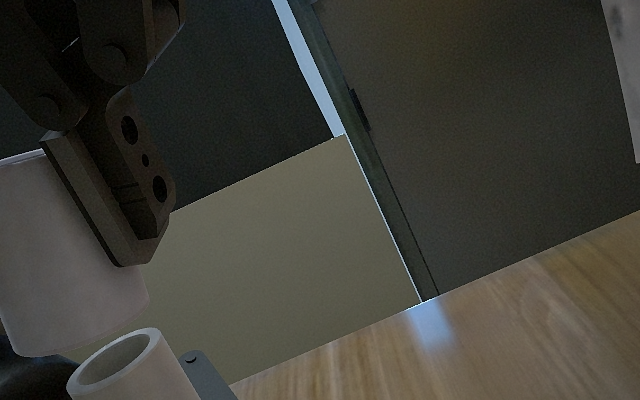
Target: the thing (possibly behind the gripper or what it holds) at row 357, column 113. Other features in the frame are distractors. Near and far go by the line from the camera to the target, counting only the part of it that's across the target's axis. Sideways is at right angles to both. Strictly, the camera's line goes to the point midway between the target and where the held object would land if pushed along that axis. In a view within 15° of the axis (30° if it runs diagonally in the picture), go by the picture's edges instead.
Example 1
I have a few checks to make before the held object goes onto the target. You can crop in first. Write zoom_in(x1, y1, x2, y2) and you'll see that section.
zoom_in(0, 70, 330, 400)
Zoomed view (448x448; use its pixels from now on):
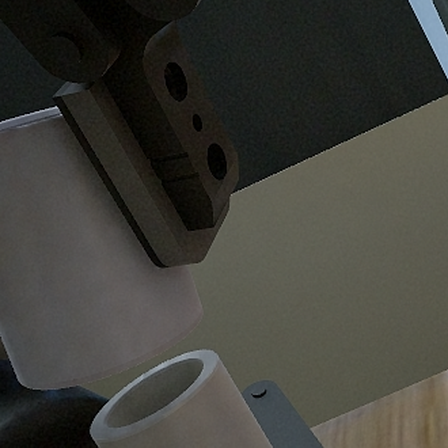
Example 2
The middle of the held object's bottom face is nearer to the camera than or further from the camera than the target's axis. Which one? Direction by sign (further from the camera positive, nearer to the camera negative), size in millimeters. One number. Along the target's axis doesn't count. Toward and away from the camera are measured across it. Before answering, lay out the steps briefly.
Leading end at [114, 343], target at [154, 390]
Gap along the axis ≈ 12.9 mm
Pushed straight on, it lands at [149, 399]
Its miss has a component of 4.1 px nearer to the camera
Scale that way ≈ 1.66 px/mm
Offset = 4.1 / 1.66 = 2.5 mm
Answer: -2.5
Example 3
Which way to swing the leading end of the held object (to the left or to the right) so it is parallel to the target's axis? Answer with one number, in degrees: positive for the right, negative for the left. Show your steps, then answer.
Leading end at [114, 343]
30 mm back along its center line: [59, 192]
If it were straight, that would be at [27, 204]
The difference has a component of 33.0 px to the right
At about 6.08 px/mm, that's 33.0 / 6.08 = 5.4 mm
Its upper end leans asin(5.4 / 30) = 10° that way, so its leading end points to the left
Answer: 10
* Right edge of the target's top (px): [216, 351]
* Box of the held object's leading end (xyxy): [18, 302, 204, 391]
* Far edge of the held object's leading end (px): [102, 320]
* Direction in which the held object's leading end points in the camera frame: [0.24, 0.94, 0.24]
